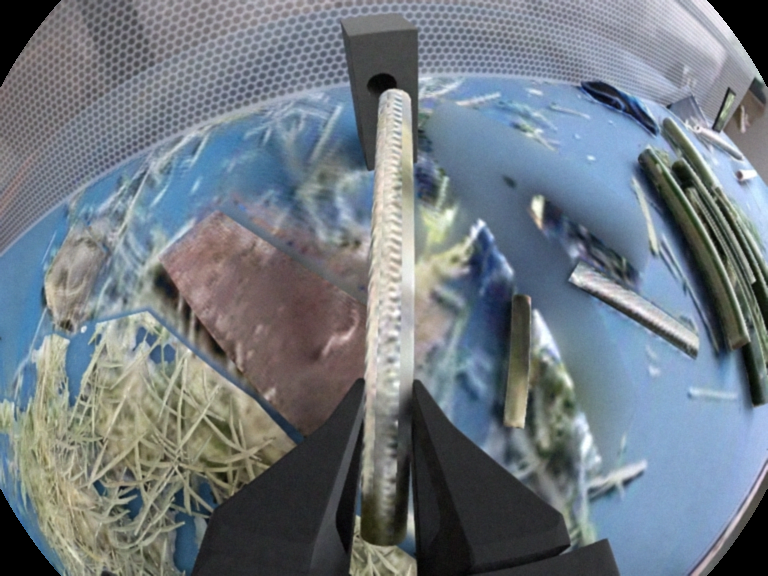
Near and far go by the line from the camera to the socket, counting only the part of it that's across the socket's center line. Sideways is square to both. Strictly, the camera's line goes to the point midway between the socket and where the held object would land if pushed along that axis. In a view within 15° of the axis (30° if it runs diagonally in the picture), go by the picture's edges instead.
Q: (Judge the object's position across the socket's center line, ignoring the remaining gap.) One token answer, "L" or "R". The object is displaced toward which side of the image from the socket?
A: R
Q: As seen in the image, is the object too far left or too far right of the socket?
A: Too far right
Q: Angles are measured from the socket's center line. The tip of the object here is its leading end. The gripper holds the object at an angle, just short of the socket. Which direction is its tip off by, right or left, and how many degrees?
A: Right, 16.5 degrees
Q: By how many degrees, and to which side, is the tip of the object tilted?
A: 16.5° to the right
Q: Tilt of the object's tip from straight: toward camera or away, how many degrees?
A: Toward, 4.7°
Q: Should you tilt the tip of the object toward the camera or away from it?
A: away
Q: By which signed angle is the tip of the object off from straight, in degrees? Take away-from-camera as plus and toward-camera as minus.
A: -4.7°
